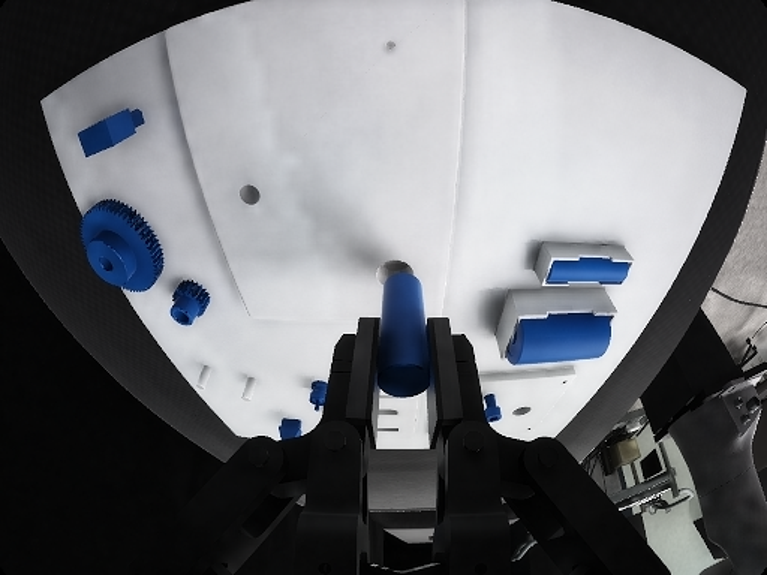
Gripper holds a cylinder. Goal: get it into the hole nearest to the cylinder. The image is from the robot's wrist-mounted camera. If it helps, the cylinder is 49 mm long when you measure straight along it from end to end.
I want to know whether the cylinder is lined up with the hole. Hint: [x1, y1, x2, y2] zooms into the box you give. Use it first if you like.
[270, 180, 490, 400]
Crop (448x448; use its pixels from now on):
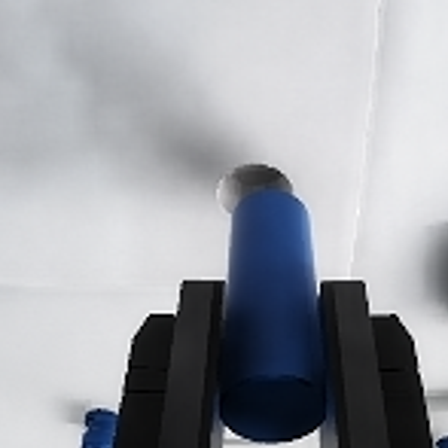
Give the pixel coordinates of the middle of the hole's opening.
(255, 194)
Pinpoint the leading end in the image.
(270, 222)
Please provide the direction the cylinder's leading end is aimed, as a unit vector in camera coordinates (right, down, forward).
[0.04, -0.56, 0.83]
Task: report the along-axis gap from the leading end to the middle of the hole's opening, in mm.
14.5 mm
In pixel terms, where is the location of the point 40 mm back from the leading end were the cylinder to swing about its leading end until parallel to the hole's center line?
(272, 389)
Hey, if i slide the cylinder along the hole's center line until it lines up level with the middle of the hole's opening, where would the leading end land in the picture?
(269, 177)
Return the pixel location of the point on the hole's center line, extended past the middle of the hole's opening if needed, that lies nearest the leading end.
(255, 239)
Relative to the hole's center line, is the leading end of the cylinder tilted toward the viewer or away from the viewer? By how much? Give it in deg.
Away, 8 degrees
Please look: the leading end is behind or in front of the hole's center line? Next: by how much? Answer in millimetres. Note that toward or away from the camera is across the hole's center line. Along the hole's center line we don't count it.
In front, 4.8 mm
